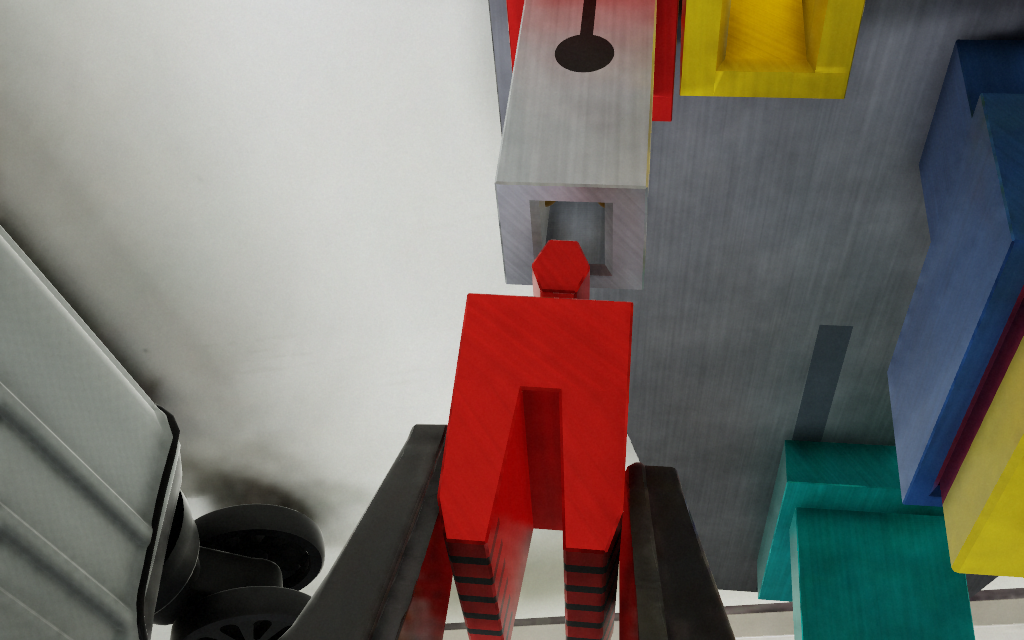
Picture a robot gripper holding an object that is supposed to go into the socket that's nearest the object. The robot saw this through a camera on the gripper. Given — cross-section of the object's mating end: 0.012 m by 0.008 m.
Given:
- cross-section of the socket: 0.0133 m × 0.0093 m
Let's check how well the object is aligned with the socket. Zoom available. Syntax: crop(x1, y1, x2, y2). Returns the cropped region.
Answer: crop(330, 50, 820, 540)
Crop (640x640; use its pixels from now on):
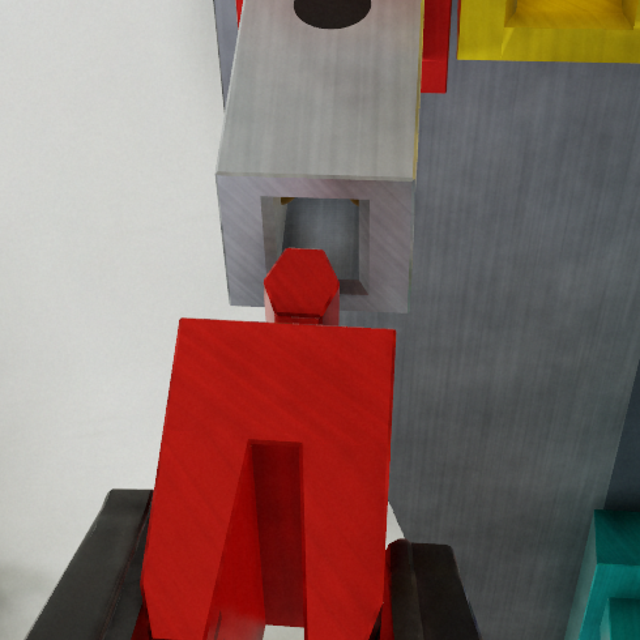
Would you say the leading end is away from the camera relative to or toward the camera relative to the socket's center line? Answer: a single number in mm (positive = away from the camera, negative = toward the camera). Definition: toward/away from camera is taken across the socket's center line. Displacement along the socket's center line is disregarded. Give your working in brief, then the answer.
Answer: Leading end at (305, 280), socket at (316, 247)
Gap along the axis ≈ 2.8 mm
Pushed straight in, it lands at (307, 261)
Its miss has a component of 14.5 px away from the camera
Scale that way ≈ 6.01 px/mm
Offset = 14.5 / 6.01 = 2.4 mm
Answer: +2.4
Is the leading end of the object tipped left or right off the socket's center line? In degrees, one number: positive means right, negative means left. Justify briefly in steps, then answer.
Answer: Leading end at (305, 280)
30 mm back along its center line: (282, 523)
If it were straight, that would be at (280, 511)
The difference has a component of 3.0 px right
At about 10.16 px/mm, that's 3.0 / 10.16 = 0.3 mm
Its rear end leans asin(0.3 / 30) = 1° that way, so its leading end points left
Answer: -1
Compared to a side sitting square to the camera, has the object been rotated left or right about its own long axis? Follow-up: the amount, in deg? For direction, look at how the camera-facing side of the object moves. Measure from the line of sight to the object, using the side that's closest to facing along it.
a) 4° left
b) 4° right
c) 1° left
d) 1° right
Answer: a
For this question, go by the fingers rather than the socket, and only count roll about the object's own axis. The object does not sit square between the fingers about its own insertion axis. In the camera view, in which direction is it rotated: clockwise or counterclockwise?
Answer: Counterclockwise
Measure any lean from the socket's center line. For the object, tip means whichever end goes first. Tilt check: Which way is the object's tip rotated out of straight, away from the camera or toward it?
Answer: The tip is rotated 4° toward the camera.
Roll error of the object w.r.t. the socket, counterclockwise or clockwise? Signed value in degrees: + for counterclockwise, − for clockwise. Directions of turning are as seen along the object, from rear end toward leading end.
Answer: -1
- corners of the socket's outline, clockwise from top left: (265, 199), (364, 203), (363, 291), (271, 288)
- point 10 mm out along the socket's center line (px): (309, 317)
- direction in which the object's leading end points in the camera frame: [0.10, -0.83, 0.55]
